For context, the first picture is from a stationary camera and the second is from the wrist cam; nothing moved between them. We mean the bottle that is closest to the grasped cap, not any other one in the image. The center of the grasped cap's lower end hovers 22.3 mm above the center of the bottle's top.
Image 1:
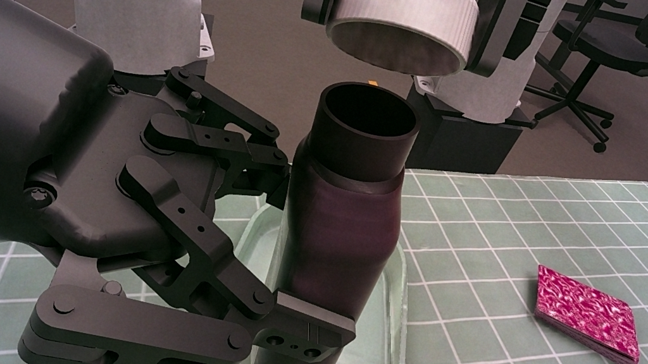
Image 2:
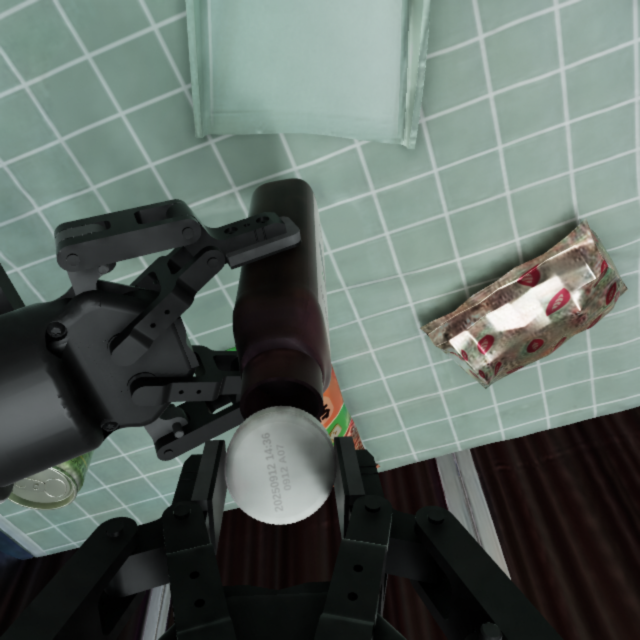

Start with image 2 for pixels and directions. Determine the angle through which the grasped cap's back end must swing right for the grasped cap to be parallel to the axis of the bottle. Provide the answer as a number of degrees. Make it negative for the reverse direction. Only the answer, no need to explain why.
1
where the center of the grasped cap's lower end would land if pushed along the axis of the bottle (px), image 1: [370, 115]
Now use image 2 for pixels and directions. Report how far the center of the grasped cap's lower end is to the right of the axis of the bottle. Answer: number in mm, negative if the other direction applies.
0.3
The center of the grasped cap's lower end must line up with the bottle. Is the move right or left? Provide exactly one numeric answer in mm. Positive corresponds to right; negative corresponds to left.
-0.3
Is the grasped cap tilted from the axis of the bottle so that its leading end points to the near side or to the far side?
far side
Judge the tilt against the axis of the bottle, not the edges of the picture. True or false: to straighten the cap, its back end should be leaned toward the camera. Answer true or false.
false
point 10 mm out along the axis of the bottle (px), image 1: [380, 81]
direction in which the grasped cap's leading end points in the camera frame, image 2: [-0.05, 0.02, 1.00]
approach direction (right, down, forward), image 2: [-0.04, -0.61, 0.79]
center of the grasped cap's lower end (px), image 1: [393, 51]
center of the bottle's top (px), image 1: [371, 108]
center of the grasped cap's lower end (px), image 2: [281, 459]
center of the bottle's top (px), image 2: [281, 407]
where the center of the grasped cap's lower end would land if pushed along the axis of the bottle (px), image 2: [282, 416]
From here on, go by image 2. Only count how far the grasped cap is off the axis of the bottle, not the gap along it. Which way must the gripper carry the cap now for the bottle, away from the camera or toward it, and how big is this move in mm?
Toward the camera, 5.2 mm.
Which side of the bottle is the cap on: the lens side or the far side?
the far side
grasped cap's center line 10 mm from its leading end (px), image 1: [403, 18]
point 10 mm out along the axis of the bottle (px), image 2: [281, 426]
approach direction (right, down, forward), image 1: [-0.23, 0.74, 0.64]
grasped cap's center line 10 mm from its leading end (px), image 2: [280, 465]
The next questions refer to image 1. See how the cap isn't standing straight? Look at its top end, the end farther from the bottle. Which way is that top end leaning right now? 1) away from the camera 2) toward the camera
1
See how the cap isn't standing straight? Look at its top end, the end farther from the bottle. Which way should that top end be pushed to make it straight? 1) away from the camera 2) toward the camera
2
